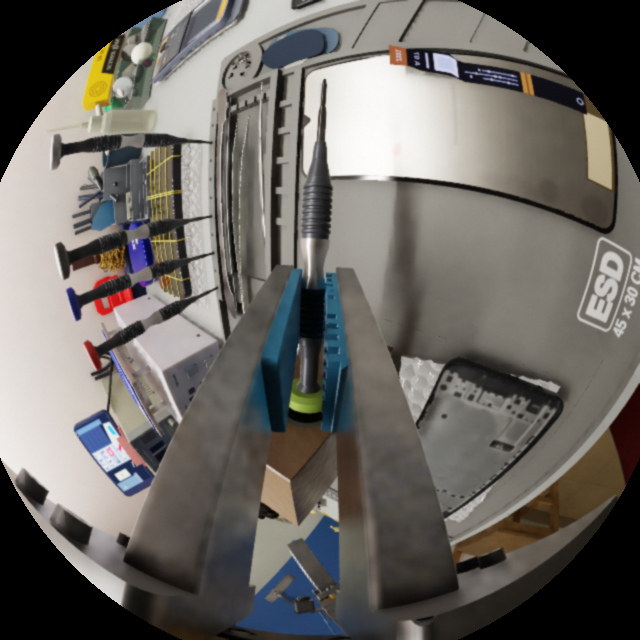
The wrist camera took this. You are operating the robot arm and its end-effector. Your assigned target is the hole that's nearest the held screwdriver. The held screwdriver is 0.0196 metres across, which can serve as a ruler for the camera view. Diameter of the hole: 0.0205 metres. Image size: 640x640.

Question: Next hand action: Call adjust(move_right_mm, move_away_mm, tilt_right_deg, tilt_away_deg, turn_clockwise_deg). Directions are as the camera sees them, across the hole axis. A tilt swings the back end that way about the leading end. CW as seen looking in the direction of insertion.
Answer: adjust(-0.4, -0.3, -2, -11, 0)
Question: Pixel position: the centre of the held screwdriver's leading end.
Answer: (308, 399)
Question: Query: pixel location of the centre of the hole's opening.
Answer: (307, 402)
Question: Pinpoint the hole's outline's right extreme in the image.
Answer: (333, 402)
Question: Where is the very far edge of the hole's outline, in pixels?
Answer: (307, 385)
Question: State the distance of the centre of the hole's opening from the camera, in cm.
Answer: 9.6 cm
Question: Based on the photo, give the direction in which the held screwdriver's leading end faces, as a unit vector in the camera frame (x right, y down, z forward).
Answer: [-0.05, 0.96, 0.28]
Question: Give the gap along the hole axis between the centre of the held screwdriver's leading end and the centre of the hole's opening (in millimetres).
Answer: 1.9 mm
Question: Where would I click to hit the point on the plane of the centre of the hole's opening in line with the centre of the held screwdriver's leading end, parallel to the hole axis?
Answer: (308, 402)
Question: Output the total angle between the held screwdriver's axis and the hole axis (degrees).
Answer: 11 degrees
